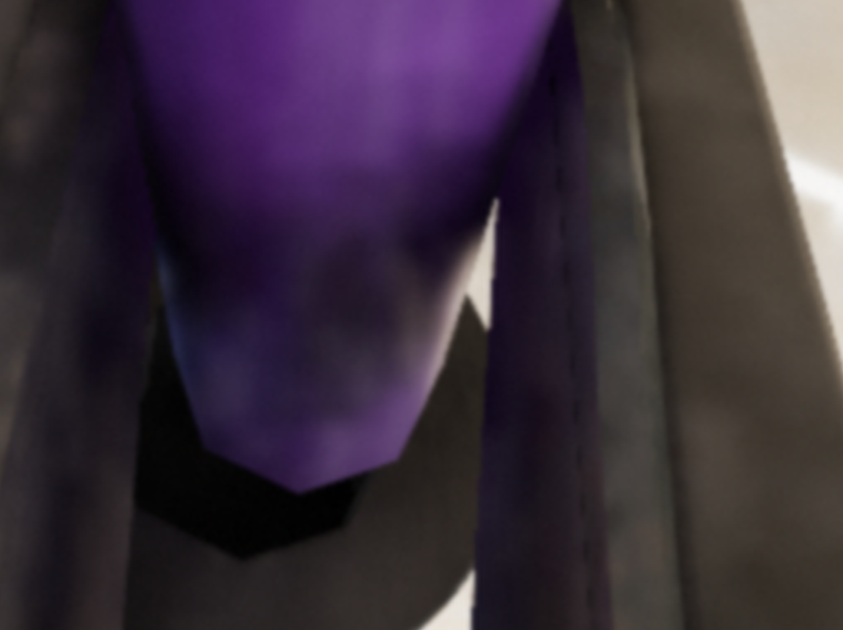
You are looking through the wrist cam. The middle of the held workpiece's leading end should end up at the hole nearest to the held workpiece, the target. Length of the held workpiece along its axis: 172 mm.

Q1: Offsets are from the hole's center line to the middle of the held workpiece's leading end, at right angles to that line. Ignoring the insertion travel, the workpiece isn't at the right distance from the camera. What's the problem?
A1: It's too far from the camera.

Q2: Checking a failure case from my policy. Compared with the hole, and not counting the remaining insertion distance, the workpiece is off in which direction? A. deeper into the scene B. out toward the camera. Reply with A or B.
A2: A

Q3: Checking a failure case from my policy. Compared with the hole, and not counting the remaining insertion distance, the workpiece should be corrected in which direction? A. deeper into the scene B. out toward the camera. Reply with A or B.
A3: B

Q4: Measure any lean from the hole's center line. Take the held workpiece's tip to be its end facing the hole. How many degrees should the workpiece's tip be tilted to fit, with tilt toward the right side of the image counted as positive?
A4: -5°

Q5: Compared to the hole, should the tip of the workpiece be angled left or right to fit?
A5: Left.

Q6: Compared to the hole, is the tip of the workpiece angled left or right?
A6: Right.

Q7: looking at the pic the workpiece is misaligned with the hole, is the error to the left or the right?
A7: to the right

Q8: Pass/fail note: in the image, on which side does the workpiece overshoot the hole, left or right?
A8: Right

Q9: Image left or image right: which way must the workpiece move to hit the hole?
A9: Image left

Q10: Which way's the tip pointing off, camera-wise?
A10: Away from the camera.

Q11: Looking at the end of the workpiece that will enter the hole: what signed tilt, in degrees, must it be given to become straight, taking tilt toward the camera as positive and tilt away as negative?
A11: 4°

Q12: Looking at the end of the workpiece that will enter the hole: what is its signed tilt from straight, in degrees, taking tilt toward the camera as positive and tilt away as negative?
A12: -4°
